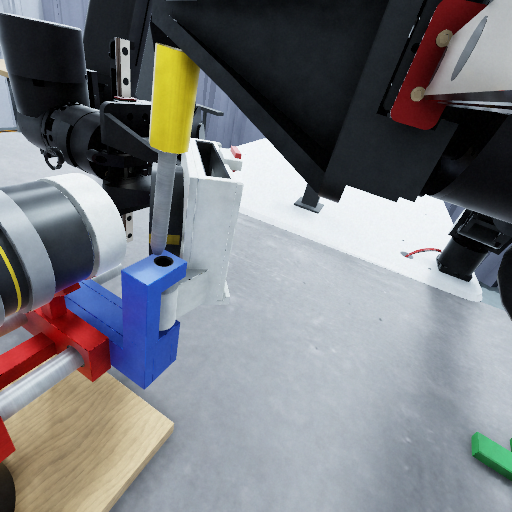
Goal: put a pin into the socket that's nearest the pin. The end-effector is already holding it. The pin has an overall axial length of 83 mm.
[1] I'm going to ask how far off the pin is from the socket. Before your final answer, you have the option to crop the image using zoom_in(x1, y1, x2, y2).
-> zoom_in(130, 180, 230, 280)
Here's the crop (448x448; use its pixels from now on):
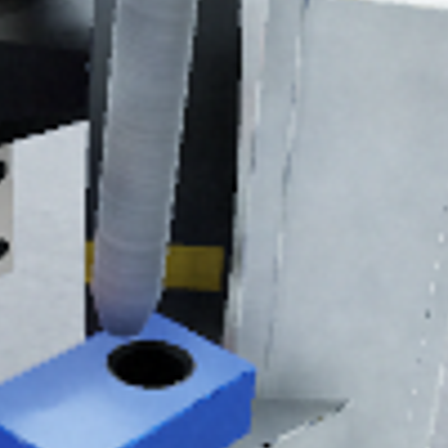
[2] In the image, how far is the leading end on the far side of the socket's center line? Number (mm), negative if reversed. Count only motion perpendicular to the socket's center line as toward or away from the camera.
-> +3
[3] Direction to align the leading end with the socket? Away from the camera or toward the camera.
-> Toward
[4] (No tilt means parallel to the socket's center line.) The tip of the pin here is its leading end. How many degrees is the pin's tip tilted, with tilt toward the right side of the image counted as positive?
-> -3.0°
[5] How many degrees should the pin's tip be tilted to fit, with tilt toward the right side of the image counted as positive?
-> 3.0°
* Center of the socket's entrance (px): [151, 364]
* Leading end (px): [122, 329]
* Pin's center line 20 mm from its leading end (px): [139, 166]
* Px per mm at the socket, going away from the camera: 5.4
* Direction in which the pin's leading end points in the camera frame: [-0.27, 0.80, 0.53]
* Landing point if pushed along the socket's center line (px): [121, 349]
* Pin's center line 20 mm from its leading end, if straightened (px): [128, 161]
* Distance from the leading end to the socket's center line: 4 mm
